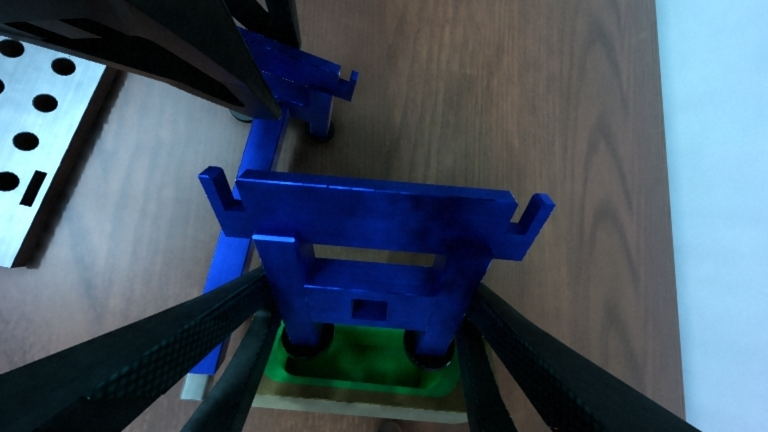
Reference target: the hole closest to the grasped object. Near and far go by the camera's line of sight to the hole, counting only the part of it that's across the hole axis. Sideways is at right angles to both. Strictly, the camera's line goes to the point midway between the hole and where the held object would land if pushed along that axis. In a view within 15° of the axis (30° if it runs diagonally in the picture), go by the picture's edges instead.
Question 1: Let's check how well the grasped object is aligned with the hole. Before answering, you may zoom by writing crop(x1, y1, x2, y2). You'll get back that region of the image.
crop(230, 62, 600, 432)
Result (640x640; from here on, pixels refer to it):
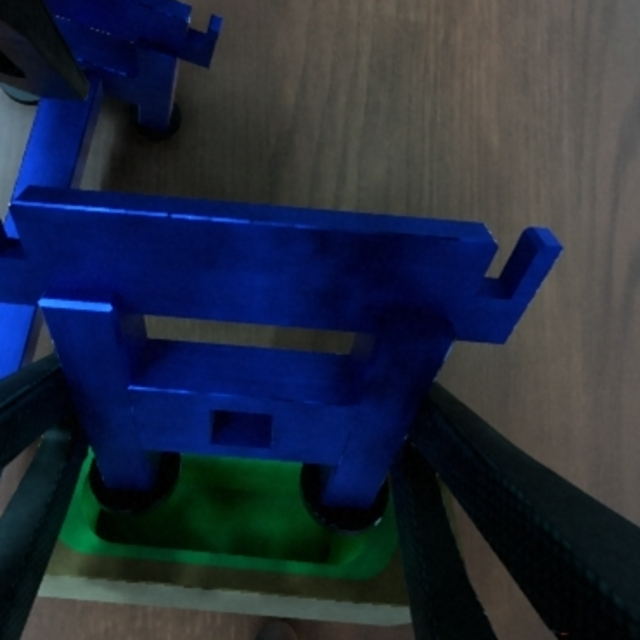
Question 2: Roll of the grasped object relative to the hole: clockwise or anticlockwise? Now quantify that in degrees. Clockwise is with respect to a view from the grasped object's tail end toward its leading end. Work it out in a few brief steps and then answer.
Across its leading end, its midline runs from (94, 468) to (385, 492)
Matched to the hole, that would run from (93, 470) to (384, 489)
So it's rolled about 1° clockwise
Answer: 1° clockwise
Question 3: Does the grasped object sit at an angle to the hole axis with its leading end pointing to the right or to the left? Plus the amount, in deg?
10° right
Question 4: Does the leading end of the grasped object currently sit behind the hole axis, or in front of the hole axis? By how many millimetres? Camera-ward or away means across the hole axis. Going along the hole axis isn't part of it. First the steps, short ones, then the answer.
Leading end at (239, 480), hole at (232, 498)
Gap along the axis ≈ 9.5 mm
Pushed straight in, it lands at (234, 490)
Its miss has a component of 8.1 px away from the viewer
Scale that way ≈ 4.0 px/mm
Offset = 8.1 / 4.0 = 2.0 mm
Answer: 2.0 mm behind
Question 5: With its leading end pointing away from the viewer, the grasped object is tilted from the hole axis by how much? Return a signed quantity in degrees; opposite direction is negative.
-5
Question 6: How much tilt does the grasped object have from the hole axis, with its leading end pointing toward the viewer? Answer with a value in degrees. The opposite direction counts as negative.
5
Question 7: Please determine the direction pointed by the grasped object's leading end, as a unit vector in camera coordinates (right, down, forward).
[-0.07, 0.77, 0.63]
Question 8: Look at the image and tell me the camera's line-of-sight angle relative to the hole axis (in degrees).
15
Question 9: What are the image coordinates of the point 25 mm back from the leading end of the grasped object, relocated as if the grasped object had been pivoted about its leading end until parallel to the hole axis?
(256, 445)
